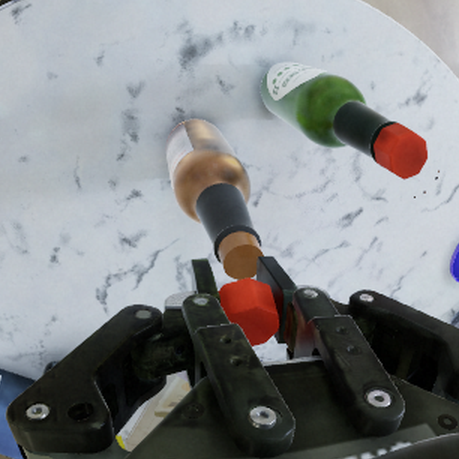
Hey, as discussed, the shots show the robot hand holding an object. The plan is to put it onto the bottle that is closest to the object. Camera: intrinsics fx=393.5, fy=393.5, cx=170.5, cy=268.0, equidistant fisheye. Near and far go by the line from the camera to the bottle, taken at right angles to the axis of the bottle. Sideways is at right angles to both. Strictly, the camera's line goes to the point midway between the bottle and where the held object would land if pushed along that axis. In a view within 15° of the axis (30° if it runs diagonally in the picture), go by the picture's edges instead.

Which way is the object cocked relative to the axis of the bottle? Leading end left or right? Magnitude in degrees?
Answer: Right, 3°

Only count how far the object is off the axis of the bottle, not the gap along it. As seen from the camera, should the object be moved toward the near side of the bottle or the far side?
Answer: far

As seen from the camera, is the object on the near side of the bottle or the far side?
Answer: near

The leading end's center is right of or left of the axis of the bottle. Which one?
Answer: Left

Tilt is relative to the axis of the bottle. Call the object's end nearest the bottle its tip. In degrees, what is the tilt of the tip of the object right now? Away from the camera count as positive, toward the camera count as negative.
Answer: -6°

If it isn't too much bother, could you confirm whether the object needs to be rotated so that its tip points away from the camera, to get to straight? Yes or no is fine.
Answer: Yes

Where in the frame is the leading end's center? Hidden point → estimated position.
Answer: (242, 301)

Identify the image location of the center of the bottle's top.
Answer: (244, 262)

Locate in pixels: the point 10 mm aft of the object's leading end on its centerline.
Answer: (247, 320)

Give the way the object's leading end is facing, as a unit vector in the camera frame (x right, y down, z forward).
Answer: [-0.06, -0.65, 0.75]

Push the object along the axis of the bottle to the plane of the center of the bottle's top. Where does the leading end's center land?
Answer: (225, 251)
